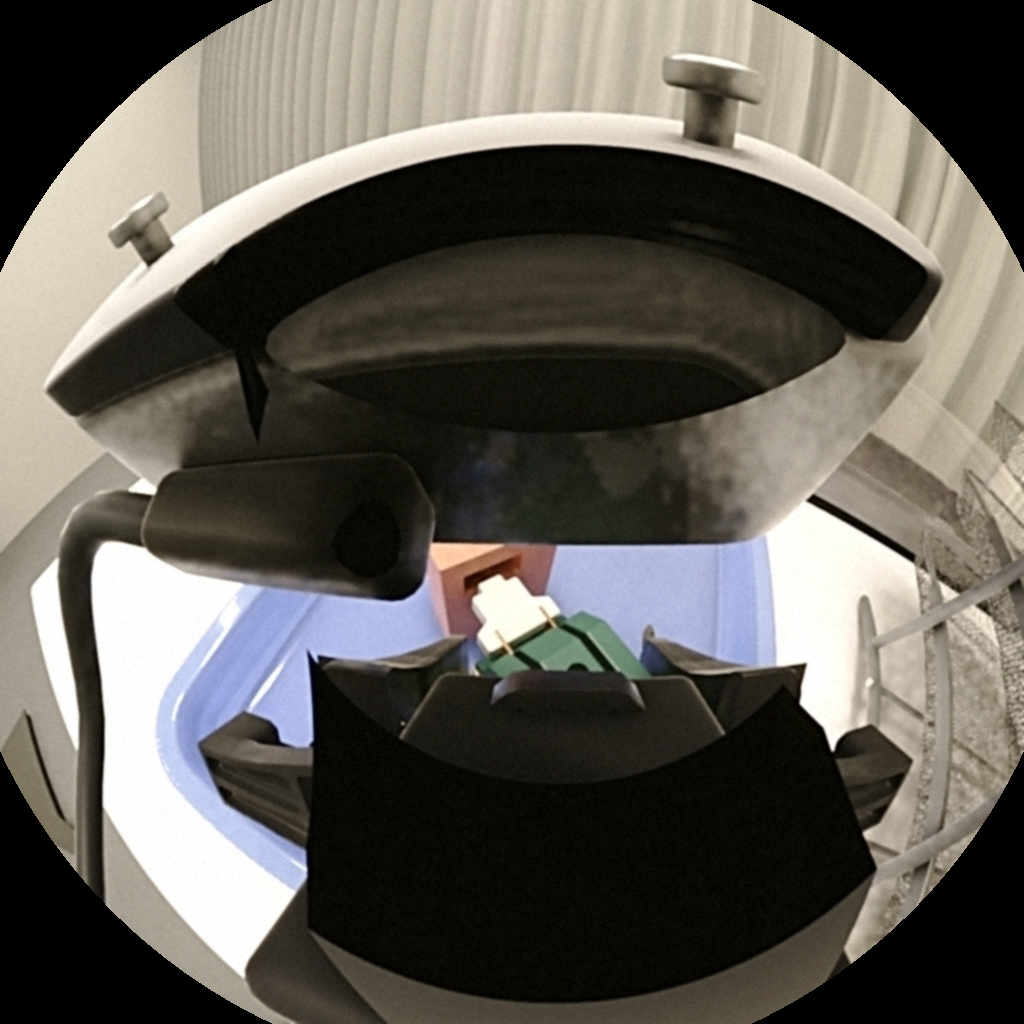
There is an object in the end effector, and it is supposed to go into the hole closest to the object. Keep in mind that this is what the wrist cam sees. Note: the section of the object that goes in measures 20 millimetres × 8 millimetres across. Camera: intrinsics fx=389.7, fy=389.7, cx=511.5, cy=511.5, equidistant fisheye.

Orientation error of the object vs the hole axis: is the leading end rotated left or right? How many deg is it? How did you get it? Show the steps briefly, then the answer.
Leading end at (488, 584)
30 mm back along its center line: (531, 644)
If it were straight, that would be at (527, 645)
The difference has a component of 4.1 px right
At about 2.75 px/mm, that's 4.1 / 2.75 = 1.5 mm
Its rear end leans asin(1.5 / 30) = 3° that way, so its leading end points left
Answer: Left, 3°

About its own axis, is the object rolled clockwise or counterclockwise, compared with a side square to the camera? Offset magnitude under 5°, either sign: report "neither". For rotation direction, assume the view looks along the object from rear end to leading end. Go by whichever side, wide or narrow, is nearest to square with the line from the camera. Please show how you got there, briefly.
Across its leading end, its midline runs from (477, 589) to (499, 579)
Square to the camera, that would run from (478, 591) to (498, 577)
So it's rolled about 21° clockwise
Answer: Clockwise
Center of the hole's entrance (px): (493, 574)
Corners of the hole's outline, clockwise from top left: (463, 577), (522, 552), (519, 572), (464, 596)
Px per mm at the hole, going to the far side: 1.2
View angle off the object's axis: 65°
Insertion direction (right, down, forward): [-0.50, -0.65, 0.57]
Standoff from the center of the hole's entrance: 2.5 mm
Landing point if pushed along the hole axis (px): (485, 579)
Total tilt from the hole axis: 5°
